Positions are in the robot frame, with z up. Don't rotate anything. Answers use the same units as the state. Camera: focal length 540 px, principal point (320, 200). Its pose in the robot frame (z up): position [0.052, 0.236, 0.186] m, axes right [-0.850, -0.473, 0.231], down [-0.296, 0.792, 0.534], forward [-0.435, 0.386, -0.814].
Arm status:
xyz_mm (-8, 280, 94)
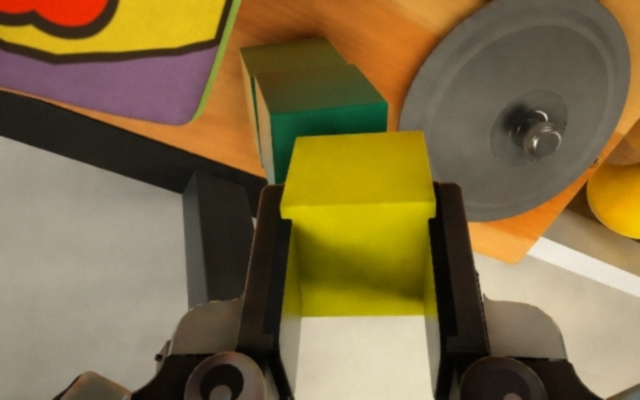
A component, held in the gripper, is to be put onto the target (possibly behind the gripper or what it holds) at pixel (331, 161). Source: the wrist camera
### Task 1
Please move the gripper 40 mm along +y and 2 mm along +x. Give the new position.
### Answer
(-6, 320, 94)
